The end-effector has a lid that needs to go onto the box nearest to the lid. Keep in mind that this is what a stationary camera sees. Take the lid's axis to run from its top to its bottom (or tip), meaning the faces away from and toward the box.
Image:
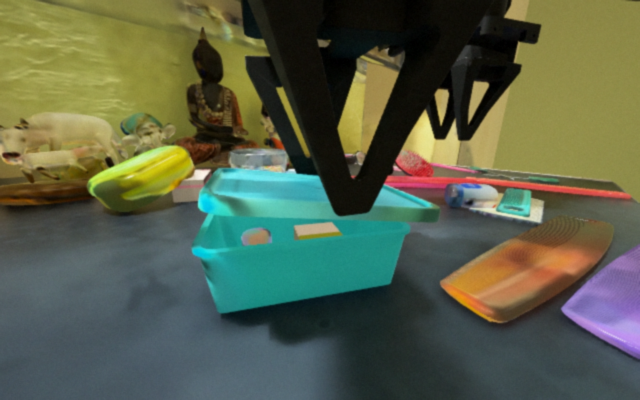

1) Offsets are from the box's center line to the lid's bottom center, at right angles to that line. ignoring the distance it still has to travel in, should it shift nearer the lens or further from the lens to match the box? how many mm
further from the lens, 8.9 mm
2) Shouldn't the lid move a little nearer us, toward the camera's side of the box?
No
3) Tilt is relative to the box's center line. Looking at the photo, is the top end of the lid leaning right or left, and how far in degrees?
Right, 7°
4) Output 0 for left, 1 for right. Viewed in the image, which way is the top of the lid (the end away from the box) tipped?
1
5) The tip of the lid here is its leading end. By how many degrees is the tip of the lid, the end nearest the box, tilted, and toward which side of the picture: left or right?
7° to the left
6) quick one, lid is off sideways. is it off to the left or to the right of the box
to the right
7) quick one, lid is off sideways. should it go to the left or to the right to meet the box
to the left
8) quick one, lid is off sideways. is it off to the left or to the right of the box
to the right
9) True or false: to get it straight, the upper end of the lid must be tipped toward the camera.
True
